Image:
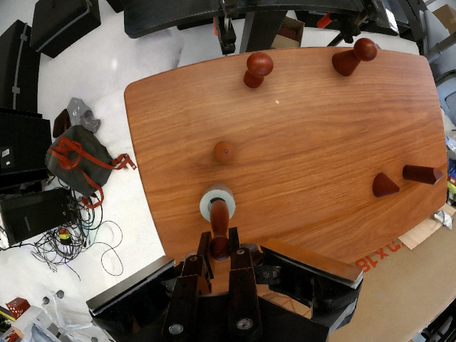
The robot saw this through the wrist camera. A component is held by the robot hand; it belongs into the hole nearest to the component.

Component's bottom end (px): (219, 207)
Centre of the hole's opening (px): (217, 207)
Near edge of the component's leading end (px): (219, 199)
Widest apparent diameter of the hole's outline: 20 px
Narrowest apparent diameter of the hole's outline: 19 px
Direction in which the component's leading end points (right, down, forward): [-0.06, -0.31, 0.95]
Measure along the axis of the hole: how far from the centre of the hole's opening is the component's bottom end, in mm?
Can't tell exactly at this size: probably 0 to 11 mm. A closer look would help.
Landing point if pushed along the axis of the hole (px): (219, 206)
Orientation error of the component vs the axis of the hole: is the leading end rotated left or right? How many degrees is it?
Left, 2°
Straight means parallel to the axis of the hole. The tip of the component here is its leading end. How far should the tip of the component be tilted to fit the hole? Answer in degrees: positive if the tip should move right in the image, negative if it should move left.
+2°
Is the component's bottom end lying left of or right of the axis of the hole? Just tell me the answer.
Right
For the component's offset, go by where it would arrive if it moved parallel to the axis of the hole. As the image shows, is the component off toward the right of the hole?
Yes
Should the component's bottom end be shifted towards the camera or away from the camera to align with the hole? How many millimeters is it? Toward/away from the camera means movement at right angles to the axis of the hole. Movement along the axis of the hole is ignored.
Away, 0.2 mm
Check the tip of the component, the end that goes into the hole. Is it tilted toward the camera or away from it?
Toward the camera
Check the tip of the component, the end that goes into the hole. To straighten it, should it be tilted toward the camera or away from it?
Away from it
